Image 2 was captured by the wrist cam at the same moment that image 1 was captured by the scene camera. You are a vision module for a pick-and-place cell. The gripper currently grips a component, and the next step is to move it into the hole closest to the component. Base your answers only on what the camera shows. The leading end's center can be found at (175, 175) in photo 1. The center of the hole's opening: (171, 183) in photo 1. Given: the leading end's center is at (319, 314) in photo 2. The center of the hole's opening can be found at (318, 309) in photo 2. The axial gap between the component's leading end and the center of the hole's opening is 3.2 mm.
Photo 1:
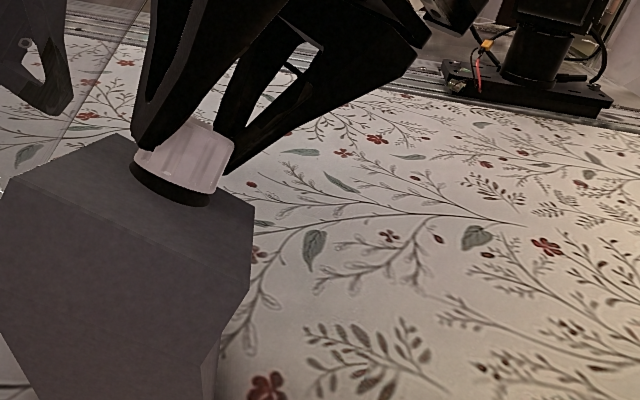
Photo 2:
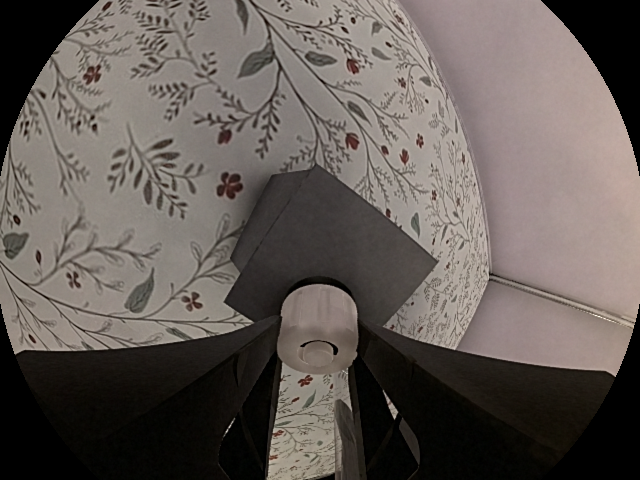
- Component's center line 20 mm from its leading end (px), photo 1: (200, 122)
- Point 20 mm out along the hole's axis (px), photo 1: (198, 133)
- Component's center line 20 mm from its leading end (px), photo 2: (318, 356)
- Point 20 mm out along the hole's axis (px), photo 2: (319, 342)
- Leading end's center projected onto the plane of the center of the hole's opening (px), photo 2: (319, 310)
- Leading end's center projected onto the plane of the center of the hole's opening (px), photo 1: (171, 183)

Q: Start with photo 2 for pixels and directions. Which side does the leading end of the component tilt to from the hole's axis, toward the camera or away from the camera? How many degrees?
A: Toward, 9°

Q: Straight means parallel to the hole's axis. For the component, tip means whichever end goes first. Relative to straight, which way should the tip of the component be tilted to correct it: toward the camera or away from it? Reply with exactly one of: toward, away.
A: away
